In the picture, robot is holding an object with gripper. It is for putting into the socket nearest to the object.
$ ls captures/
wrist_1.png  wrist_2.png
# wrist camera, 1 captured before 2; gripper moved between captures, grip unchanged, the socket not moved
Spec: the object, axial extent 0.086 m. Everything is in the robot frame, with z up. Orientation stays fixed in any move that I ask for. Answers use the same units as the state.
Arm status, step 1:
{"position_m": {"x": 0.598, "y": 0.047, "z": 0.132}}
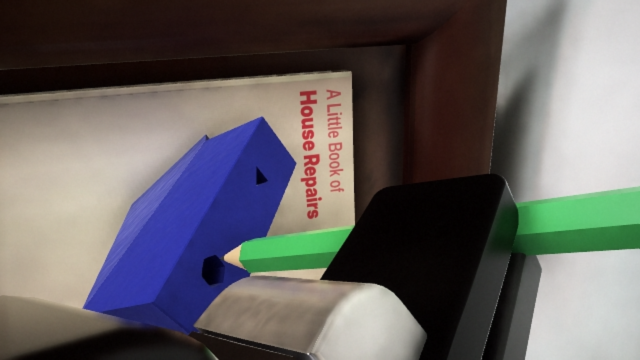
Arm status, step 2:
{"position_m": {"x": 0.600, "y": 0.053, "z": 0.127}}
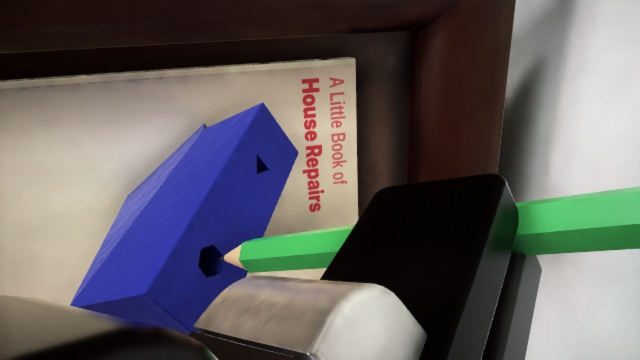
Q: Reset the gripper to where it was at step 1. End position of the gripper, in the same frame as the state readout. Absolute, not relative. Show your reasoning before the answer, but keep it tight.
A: Now at {"x": 0.600, "y": 0.053, "z": 0.127}
Move by {"x": -0.002, "y": -0.006, "z": 0.005}
x: 0.600 - 0.002 = 0.598
y: 0.053 - 0.006 = 0.047
z: 0.127 + 0.005 = 0.132
=> {"x": 0.598, "y": 0.047, "z": 0.132}
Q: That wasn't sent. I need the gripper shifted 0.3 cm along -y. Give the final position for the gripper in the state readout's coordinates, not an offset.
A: {"x": 0.600, "y": 0.050, "z": 0.127}
